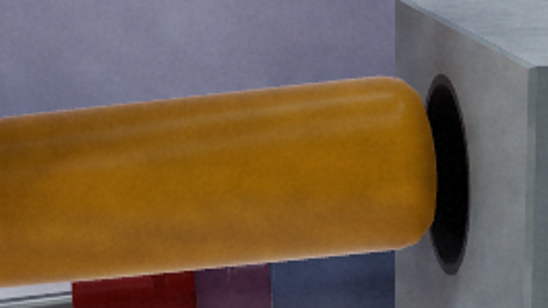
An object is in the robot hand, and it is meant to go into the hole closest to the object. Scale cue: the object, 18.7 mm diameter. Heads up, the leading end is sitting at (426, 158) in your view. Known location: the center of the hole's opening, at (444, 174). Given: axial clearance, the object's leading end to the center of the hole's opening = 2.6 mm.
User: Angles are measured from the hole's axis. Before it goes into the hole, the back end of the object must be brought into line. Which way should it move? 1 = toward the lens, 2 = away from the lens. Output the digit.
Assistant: 1
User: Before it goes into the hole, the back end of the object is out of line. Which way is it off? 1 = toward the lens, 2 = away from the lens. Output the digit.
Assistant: 2
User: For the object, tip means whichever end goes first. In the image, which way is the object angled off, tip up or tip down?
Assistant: Tip up
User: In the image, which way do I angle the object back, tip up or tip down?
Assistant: Tip down
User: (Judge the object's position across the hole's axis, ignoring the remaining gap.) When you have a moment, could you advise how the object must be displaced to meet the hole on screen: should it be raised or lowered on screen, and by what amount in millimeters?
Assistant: Lowered, 2 mm
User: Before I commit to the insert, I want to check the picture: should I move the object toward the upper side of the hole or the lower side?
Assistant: Move it toward the lower side in the picture.
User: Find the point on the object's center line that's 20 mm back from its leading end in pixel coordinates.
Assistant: (231, 179)
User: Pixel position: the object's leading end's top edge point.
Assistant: (418, 82)
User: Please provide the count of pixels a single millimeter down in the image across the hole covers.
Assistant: 9.0
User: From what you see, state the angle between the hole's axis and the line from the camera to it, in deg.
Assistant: 77
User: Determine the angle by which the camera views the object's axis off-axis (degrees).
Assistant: 80
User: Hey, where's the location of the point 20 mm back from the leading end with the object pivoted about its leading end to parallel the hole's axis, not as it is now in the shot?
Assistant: (231, 169)
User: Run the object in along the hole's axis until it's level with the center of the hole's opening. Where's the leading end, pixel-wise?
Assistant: (449, 157)
